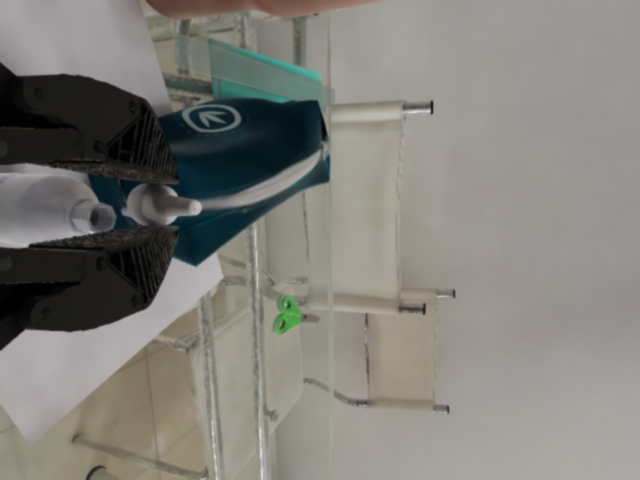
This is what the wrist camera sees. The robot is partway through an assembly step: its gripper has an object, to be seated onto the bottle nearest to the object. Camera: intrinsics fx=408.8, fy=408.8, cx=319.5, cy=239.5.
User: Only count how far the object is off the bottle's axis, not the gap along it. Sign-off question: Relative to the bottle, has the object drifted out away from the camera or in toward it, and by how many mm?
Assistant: Out away from the camera, 11.5 mm
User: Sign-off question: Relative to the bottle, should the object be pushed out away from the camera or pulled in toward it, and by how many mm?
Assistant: In toward the camera, 11.5 mm
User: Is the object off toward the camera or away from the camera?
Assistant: away from the camera
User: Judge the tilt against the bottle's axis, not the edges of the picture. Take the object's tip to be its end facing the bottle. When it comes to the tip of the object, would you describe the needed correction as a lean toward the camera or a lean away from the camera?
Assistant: Toward
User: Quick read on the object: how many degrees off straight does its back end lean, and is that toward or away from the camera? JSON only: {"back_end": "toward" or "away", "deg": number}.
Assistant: {"back_end": "toward", "deg": 13}
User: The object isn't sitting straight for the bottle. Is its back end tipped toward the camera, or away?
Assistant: Toward
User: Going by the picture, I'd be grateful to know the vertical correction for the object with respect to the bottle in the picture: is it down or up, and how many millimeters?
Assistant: Down, 8.5 mm
